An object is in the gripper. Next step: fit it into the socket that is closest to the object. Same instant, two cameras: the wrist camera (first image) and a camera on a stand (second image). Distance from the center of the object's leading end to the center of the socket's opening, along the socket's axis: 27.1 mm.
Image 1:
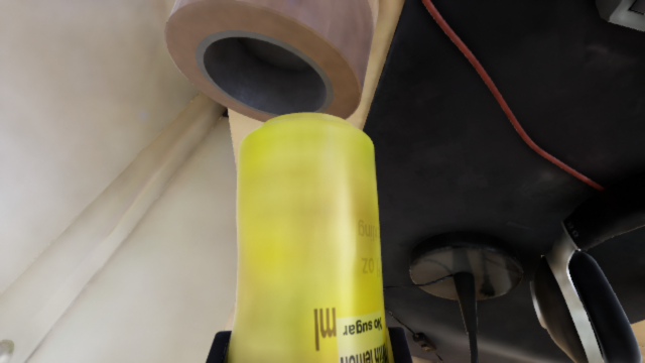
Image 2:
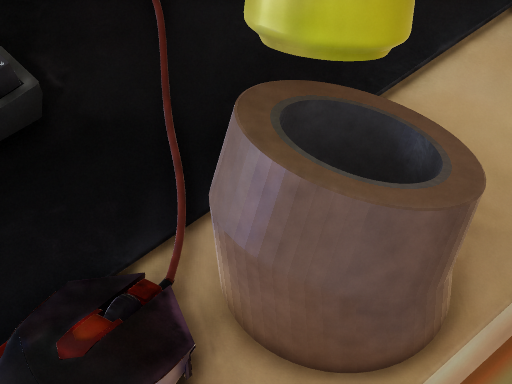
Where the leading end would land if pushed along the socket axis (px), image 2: [304, 107]
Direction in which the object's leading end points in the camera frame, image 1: [-0.02, -0.96, 0.27]
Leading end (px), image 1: [307, 136]
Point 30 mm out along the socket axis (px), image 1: [252, 133]
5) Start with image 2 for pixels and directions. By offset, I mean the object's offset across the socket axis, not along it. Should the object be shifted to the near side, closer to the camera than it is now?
Yes
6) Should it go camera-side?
Yes.
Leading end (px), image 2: [323, 46]
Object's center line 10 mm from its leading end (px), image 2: [326, 21]
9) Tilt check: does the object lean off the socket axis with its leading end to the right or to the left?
Right
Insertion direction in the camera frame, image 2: [-0.27, 0.85, 0.45]
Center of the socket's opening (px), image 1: [266, 83]
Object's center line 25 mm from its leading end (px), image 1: [307, 184]
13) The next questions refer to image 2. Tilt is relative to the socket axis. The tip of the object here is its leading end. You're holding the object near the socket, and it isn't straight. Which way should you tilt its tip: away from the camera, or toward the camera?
away
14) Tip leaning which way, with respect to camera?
Toward the camera.
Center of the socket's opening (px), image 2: [361, 139]
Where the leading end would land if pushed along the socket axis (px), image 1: [318, 90]
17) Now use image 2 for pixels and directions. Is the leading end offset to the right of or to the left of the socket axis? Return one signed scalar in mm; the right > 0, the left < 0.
-26
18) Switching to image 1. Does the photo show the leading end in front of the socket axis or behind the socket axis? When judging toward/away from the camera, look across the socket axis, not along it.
In front
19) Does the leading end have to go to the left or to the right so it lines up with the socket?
Left
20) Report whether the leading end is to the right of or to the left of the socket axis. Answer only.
Right
